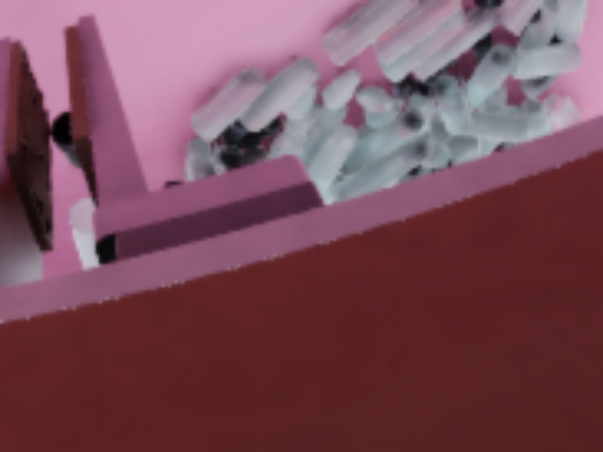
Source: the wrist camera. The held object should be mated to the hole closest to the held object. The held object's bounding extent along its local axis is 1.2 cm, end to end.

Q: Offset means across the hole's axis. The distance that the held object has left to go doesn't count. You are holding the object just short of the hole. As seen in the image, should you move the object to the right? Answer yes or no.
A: No

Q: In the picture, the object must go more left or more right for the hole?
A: More left

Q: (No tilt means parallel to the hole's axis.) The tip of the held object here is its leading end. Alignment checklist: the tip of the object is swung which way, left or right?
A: right

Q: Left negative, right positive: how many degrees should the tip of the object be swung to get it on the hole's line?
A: -5.9°

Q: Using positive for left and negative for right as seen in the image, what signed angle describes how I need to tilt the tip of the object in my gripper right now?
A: 5.9°

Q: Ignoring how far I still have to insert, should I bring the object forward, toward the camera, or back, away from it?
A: I should bring it forward.
